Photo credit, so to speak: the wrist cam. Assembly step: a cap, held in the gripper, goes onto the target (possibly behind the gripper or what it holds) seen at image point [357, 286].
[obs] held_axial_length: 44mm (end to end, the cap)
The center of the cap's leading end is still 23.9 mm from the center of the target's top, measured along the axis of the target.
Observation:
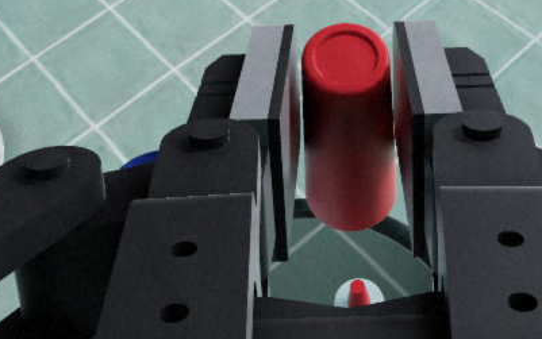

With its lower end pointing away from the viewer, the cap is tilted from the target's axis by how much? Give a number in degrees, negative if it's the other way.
4

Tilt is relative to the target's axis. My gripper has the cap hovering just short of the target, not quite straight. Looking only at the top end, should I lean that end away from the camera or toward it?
Away from the camera.

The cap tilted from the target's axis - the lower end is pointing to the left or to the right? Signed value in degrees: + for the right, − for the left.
-1

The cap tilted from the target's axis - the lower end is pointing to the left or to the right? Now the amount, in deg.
left, 1°

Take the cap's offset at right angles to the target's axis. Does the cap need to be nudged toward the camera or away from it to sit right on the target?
Toward it

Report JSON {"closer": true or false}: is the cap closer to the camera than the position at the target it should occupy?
{"closer": false}
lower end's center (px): (351, 189)
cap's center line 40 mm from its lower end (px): (346, 72)
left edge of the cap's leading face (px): (305, 193)
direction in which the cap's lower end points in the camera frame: [0.02, 0.60, 0.80]
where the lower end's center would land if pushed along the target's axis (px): (356, 248)
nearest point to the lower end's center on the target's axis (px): (352, 229)
